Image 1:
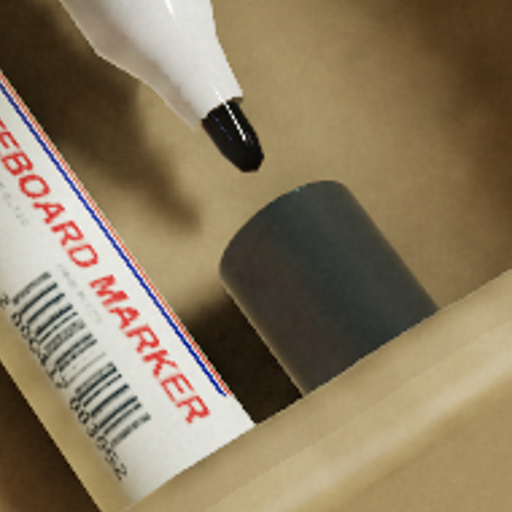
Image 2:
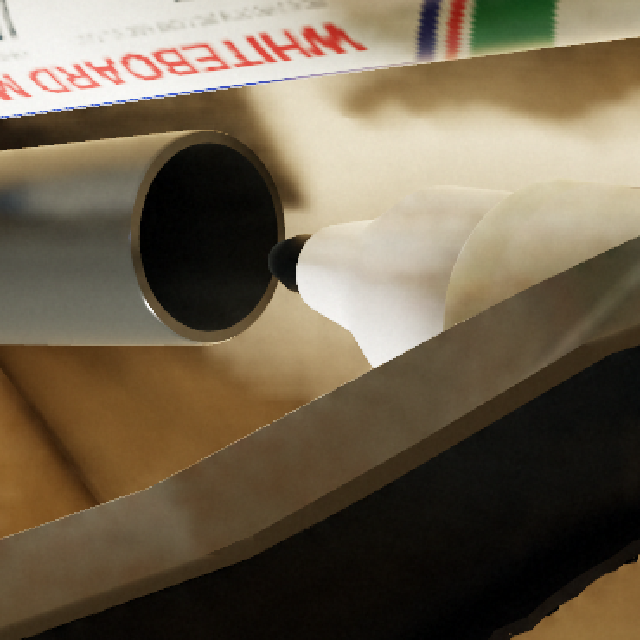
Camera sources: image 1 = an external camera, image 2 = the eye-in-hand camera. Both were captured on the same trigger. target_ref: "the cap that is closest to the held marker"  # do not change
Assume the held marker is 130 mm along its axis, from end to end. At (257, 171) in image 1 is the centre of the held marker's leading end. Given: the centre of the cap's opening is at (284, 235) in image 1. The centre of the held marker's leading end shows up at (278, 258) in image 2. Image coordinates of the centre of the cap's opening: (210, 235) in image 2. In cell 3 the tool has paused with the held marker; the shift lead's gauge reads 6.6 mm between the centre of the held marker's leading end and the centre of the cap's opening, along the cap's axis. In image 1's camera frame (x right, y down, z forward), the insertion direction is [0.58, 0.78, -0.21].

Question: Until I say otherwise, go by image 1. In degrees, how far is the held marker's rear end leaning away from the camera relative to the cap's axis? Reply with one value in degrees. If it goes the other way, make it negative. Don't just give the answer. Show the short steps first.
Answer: Leading end at (257, 171)
10 mm back along its center line: (197, 83)
If it were straight, that would be at (200, 94)
The difference has a component of 13.2 px closer to the camera
At about 5.22 px/mm, that's 13.2 / 5.22 = 2.5 mm
Its rear end leans asin(2.5 / 10) = 14° that way, so its leading end points farther from the camera
=> -14
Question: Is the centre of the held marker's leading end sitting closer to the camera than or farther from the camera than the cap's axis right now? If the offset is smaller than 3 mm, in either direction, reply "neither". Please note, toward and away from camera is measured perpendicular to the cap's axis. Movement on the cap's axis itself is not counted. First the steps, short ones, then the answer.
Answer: Image 1: leading end at (257, 171), cap at (284, 235)
Image 2: leading end at (278, 258), cap at (210, 235)
Let g be the gap along the axis, d the offset away from image 1's camera, and s the offset to the right in image 1
s ≈ 1.7 mm
In image 1 it looks 6.3 mm out along the axis: 0.91 g - 0.41 d = 6.3
In image 2 it looks 4.5 mm out along the axis: 0.7 g + 0.67 d + 0.24 s = 4.5
Solving: g = 6.6 mm, d = -0.8 mm
=> neither
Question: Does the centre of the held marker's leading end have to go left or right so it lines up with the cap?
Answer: Left
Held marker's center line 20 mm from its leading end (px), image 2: (462, 293)
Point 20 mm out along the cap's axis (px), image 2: (431, 223)
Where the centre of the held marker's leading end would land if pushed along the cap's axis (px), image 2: (211, 261)
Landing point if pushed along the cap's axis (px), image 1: (296, 222)
